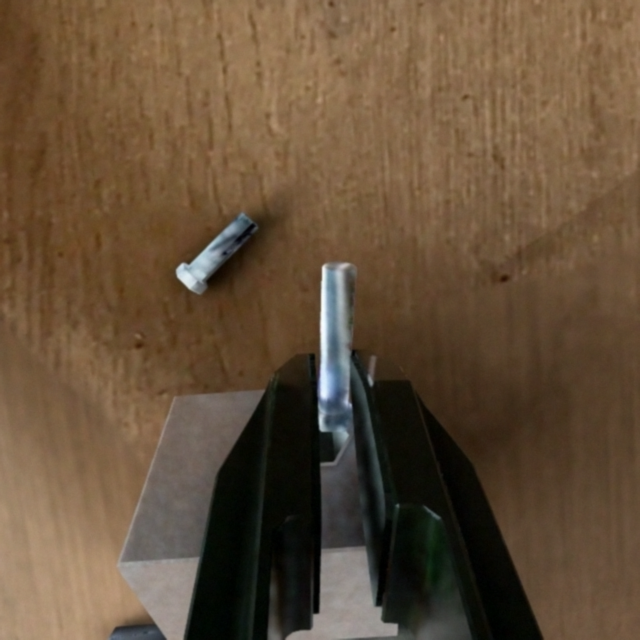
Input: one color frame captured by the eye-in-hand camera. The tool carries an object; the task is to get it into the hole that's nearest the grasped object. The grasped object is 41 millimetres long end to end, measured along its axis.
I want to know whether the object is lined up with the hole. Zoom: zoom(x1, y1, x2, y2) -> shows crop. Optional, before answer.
zoom(200, 250, 460, 510)
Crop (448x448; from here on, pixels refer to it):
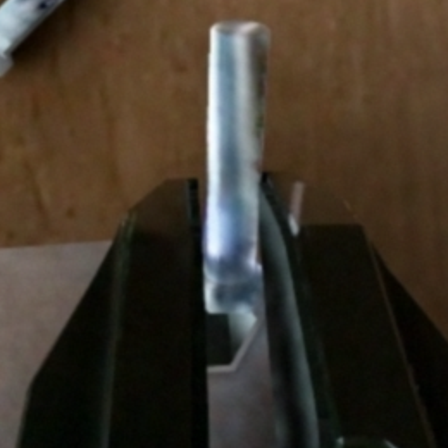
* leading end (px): [227, 293]
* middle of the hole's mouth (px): [198, 322]
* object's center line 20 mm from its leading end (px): [234, 172]
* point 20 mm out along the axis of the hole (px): [186, 222]
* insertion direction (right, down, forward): [0.08, 0.81, 0.58]
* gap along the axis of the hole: 2.6 mm
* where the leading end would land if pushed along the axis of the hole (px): [228, 305]
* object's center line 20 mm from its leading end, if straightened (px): [218, 191]
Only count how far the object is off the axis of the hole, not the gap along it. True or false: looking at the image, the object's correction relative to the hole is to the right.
False
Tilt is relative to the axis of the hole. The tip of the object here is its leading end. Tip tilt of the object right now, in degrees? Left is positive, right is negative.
+7.2°
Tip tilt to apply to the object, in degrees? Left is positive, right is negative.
-7.2°
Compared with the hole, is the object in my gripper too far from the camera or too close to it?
It's too far from the camera.
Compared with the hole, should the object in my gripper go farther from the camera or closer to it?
It should go closer to the camera.
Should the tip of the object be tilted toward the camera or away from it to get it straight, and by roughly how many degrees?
Away from the camera, 12.2°
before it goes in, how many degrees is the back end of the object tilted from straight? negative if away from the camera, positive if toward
-12.2°
